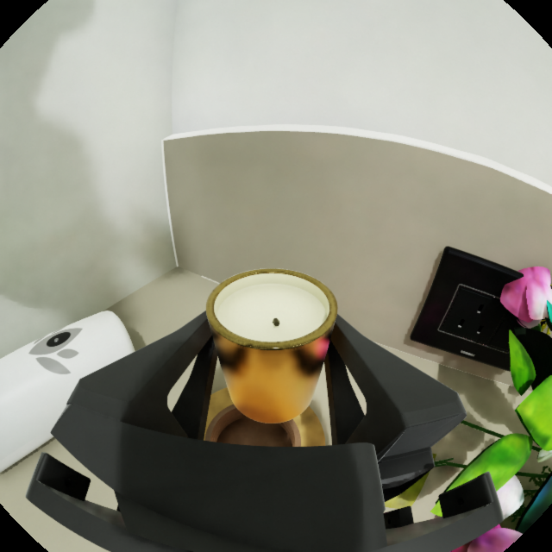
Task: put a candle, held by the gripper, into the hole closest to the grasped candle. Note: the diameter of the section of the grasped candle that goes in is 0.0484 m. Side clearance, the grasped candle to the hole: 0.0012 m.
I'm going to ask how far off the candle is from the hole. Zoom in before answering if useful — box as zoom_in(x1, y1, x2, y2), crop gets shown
zoom_in(140, 280, 390, 530)
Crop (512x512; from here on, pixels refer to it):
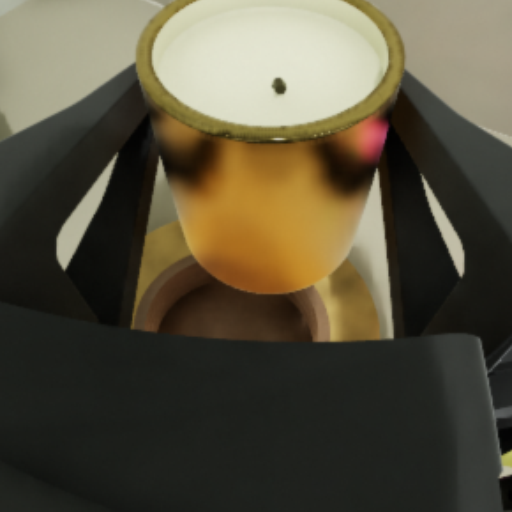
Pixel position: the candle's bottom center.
(270, 222)
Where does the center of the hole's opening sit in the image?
(230, 328)
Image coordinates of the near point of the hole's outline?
(233, 408)
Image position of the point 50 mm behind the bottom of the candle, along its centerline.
(270, 87)
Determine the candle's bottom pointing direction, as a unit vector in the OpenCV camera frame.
[-0.01, 0.86, 0.51]
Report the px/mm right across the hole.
3.4
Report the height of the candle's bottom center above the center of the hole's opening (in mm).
27 mm
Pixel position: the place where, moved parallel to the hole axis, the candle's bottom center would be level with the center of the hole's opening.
(269, 266)
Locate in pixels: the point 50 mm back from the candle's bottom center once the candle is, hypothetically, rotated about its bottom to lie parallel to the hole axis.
(273, 90)
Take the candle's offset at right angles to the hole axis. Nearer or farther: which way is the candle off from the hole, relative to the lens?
Farther
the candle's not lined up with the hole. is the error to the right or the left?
to the right
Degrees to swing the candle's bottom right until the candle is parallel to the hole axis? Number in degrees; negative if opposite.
-1
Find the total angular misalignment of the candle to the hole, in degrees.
1°
